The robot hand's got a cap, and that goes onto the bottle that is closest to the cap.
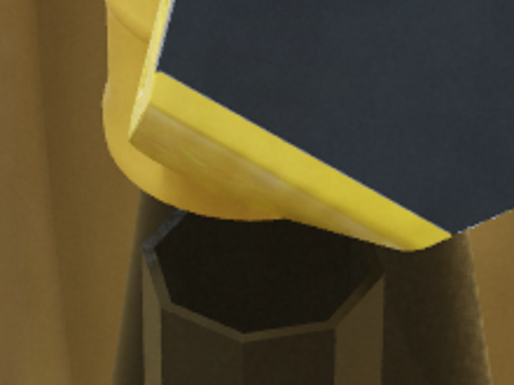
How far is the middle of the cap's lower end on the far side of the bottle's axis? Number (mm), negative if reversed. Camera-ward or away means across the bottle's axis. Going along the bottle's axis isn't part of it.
5

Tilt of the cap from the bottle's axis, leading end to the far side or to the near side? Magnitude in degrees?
1° to the near side

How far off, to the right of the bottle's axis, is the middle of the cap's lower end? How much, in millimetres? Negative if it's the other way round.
-1

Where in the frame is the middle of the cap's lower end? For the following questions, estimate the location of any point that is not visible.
(252, 124)

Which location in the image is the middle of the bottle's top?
(263, 259)

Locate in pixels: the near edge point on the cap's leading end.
(253, 221)

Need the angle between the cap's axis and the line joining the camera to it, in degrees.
51

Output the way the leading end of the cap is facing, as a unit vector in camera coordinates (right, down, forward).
[-0.01, 0.76, 0.65]

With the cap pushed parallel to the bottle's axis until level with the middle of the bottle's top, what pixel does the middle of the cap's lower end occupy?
(253, 230)

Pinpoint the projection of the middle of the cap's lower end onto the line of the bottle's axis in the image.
(262, 153)
